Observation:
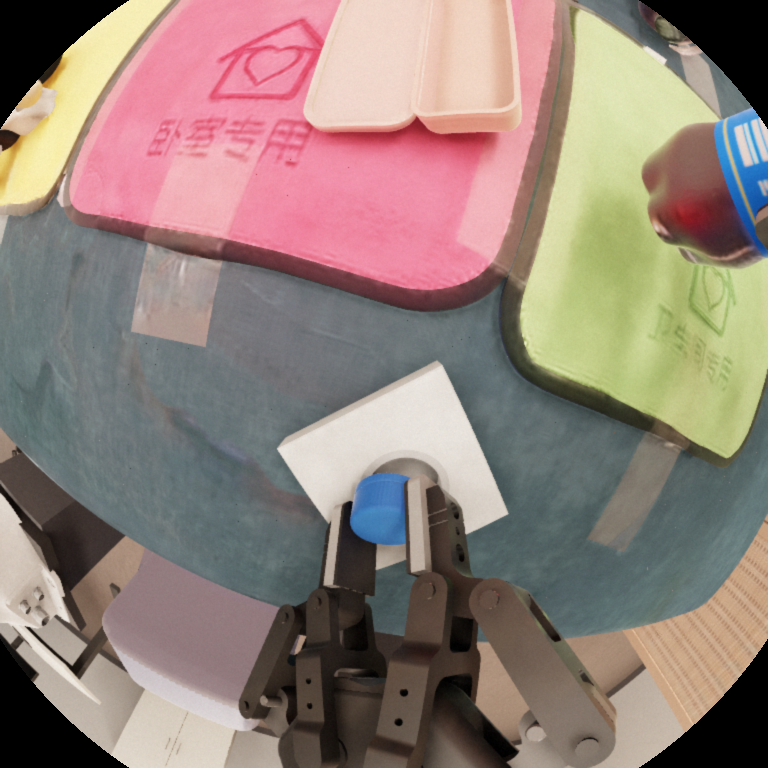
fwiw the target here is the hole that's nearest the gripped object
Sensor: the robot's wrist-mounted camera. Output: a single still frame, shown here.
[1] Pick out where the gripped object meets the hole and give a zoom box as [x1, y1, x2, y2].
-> [310, 390, 500, 580]
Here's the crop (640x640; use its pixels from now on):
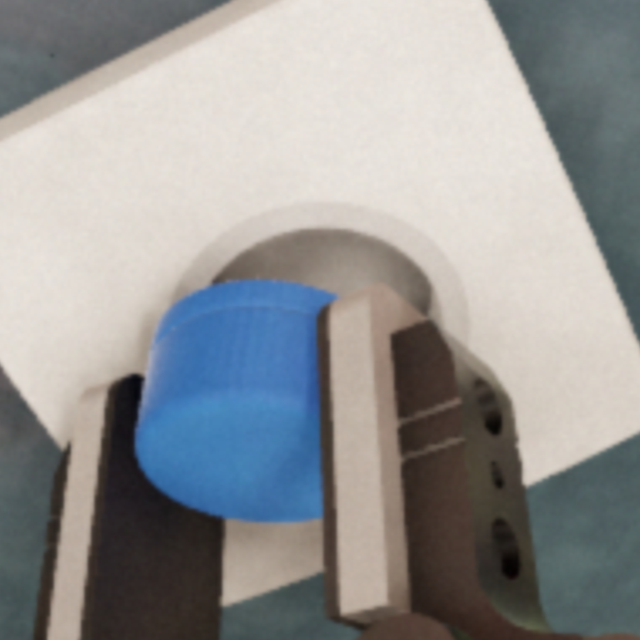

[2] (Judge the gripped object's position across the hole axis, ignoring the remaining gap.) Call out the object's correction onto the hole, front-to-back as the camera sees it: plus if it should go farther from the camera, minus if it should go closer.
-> +3 mm

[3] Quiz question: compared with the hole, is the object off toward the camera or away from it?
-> Toward it

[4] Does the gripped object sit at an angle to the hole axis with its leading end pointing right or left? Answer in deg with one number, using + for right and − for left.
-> +8

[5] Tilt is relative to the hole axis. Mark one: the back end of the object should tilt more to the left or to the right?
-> right

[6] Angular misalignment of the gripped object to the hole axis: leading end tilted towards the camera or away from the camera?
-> towards

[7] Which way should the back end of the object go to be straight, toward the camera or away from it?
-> Toward the camera, by 21°.
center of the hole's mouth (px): (319, 338)
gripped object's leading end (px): (273, 353)
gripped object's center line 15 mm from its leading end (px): (261, 454)
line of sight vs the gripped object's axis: 53°
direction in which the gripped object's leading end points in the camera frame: [0.11, -0.54, 0.83]
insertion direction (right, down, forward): [0.00, -0.21, 0.98]
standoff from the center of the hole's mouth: 0.7 cm
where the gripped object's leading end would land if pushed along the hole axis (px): (272, 324)
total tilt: 22°
